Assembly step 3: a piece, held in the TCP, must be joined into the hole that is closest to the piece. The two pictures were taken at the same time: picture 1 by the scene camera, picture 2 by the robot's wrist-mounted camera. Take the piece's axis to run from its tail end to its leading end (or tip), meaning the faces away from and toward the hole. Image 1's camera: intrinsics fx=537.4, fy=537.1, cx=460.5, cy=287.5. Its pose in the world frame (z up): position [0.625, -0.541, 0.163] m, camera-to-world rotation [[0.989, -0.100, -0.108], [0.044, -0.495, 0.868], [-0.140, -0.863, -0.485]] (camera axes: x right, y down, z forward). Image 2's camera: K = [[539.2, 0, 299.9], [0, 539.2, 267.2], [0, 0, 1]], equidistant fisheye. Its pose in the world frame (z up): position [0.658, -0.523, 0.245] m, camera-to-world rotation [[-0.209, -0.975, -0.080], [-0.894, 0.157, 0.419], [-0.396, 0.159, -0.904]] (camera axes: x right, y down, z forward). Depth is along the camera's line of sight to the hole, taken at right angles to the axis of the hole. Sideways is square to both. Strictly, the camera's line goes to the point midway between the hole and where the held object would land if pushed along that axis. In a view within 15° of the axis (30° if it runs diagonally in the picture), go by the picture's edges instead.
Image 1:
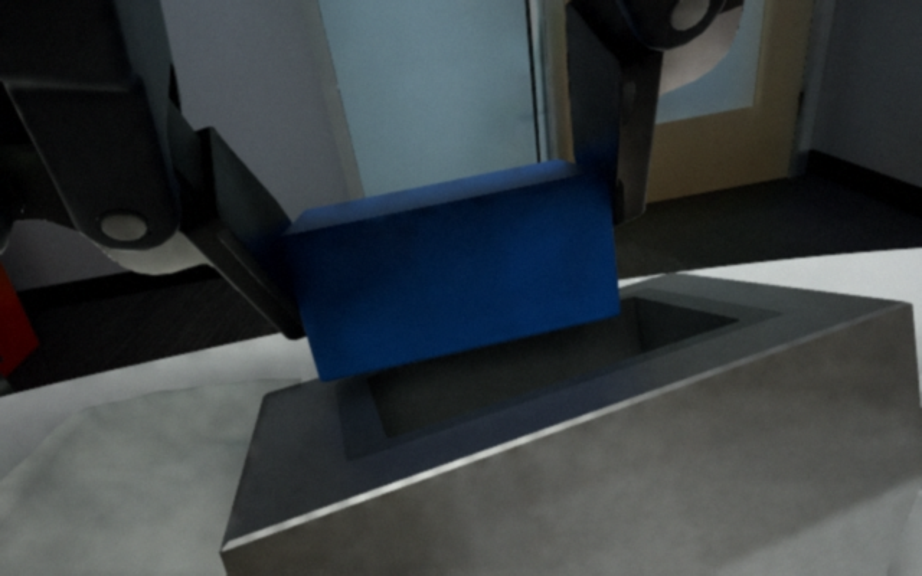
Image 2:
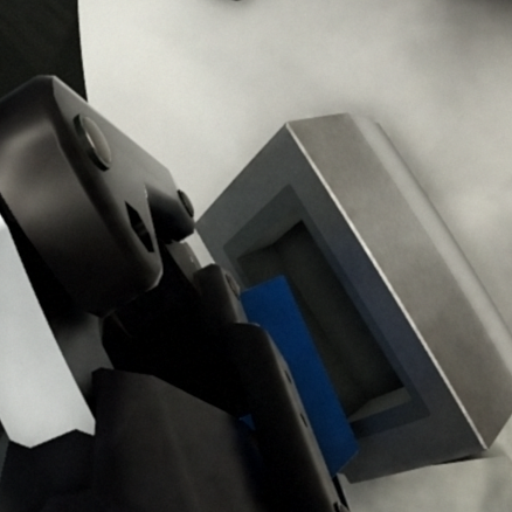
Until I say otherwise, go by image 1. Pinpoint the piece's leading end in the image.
(464, 323)

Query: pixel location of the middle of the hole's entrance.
(538, 351)

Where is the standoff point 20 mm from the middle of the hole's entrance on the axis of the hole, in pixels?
(516, 248)

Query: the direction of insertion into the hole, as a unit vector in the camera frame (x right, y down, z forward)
[0.22, 0.96, 0.17]

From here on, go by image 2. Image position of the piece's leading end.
(288, 374)

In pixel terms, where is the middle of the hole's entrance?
(317, 324)

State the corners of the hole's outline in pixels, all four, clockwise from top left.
(236, 259), (294, 206), (412, 399), (337, 426)

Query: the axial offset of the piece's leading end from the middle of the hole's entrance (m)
0.0049 m

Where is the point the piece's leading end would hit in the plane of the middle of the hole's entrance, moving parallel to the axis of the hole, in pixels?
(298, 367)

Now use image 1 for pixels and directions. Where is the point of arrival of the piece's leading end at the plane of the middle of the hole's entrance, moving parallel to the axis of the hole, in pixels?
(469, 344)

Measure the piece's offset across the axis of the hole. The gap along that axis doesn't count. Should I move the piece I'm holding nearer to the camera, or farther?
I should move it nearer.

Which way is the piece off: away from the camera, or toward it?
away

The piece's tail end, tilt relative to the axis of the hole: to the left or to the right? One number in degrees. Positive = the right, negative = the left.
3

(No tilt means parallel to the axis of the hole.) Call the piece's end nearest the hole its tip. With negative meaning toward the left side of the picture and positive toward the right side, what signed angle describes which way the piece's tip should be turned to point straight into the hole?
+3°

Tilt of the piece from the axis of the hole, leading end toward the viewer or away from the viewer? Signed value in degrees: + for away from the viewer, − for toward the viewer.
9

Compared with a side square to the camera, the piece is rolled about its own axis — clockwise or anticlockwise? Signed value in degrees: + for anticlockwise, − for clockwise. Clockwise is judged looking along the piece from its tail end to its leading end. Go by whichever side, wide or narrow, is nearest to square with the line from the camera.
4

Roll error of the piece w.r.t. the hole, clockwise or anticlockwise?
clockwise

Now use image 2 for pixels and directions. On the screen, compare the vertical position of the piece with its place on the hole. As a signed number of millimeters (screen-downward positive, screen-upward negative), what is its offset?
+7.8 mm
